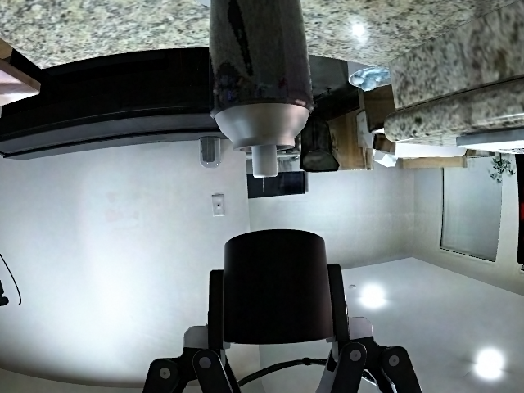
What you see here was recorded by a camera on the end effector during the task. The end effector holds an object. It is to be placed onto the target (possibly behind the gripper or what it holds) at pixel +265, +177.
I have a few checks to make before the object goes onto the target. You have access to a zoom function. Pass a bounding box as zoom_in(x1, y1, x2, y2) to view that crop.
zoom_in(190, 160, 380, 350)
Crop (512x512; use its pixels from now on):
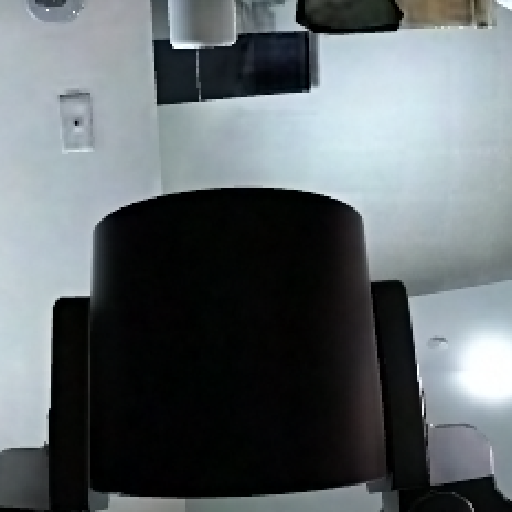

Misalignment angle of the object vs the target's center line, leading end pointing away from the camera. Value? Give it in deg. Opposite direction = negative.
34

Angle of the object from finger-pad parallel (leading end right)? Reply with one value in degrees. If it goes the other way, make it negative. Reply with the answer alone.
1

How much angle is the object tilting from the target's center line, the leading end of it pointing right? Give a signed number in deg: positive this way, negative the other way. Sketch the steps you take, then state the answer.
Leading end at [228, 237]
30 mm back along its center line: [234, 395]
If it were straight, that would be at [234, 377]
The difference has a component of 1.7 px left
At about 5.28 px/mm, that's 1.7 / 5.28 = 0.3 mm
Its tail end leans asin(0.3 / 30) = 1° that way, so its leading end points right
=> 1

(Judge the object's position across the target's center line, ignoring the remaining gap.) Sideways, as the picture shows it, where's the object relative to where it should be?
Too far right
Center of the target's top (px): [203, 47]
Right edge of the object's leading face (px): [361, 230]
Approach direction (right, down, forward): [-0.06, -1.00, -0.08]
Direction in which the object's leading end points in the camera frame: [-0.02, -0.87, 0.49]
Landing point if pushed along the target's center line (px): [218, 46]
